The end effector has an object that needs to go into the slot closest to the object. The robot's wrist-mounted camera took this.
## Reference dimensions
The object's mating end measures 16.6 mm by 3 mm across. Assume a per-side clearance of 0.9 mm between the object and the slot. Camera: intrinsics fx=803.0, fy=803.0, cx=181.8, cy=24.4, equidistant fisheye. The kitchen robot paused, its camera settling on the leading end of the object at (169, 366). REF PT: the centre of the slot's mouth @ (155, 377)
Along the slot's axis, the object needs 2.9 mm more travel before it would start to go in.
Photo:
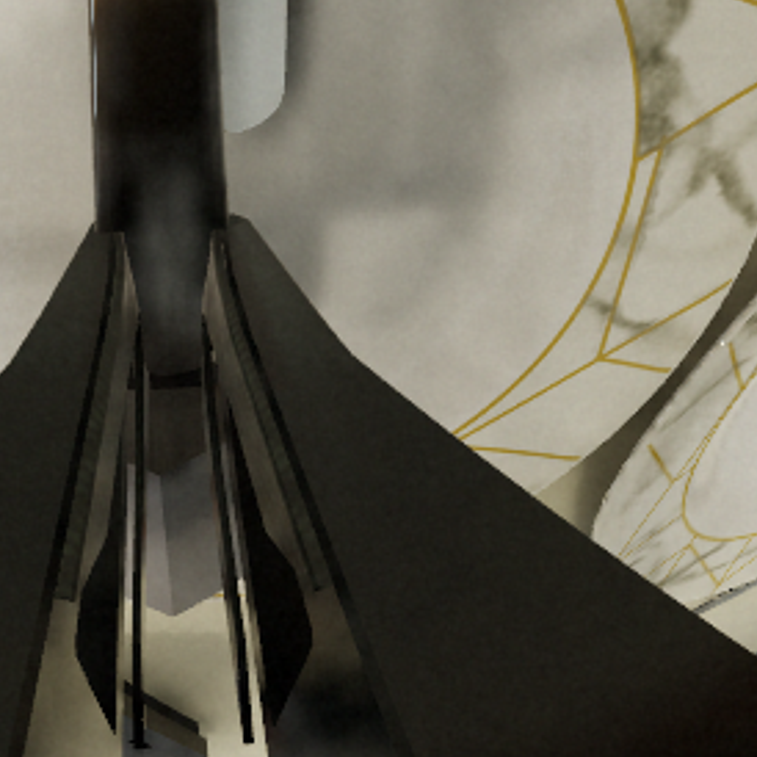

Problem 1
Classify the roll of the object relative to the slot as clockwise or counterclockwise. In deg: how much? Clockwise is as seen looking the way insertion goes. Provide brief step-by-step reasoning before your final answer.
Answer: Across its leading end, its midline runs from (133, 368) to (205, 365)
Matched to the slot, that would run from (133, 368) to (205, 364)
So it's rolled about 0°
Final answer: 0 degrees
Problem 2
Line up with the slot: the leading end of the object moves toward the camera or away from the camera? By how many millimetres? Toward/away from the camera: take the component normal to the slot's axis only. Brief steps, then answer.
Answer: Leading end at (169, 366), slot at (155, 377)
Gap along the axis ≈ 2.9 mm
Pushed straight in, it lands at (170, 381)
Its miss has a component of 4.7 px toward the camera
Scale that way ≈ 5.08 px/mm
Offset = 4.7 / 5.08 = 0.9 mm
Final answer: away, 0.9 mm
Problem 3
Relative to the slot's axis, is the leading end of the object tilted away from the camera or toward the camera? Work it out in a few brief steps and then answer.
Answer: If it were straight, the object would be seen about 44° from end-on
It's seen about 41° from end-on
Its rear end leans 44 - 41 = 3° toward the camera, so its leading end points away from the camera
Final answer: away
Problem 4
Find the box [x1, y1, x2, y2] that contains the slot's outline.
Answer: [89, 361, 222, 391]
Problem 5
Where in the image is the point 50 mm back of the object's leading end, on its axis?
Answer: (152, 38)
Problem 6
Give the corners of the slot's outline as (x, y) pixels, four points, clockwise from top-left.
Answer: (91, 368), (219, 361), (222, 385), (89, 391)
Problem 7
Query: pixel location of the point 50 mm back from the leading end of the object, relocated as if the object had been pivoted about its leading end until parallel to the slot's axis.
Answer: (150, 29)
